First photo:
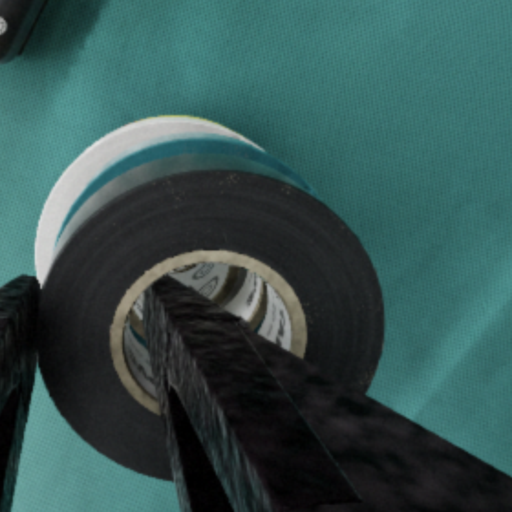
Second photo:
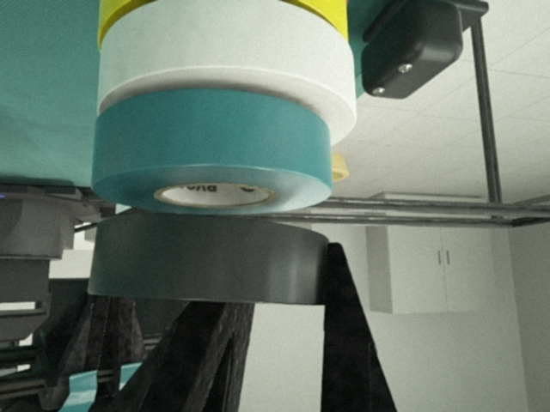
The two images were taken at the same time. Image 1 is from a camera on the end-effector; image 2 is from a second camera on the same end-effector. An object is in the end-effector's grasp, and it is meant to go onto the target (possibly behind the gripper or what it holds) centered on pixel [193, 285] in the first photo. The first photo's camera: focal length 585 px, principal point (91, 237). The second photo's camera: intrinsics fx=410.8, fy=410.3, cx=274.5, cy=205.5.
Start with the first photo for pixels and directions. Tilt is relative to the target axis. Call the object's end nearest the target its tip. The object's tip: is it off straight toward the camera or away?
Toward, by 4°.

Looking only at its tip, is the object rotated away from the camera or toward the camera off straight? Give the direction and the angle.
Toward the camera, 4°

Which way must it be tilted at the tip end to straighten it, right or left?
right

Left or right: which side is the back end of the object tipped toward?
Right

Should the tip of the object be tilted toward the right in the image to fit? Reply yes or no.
yes
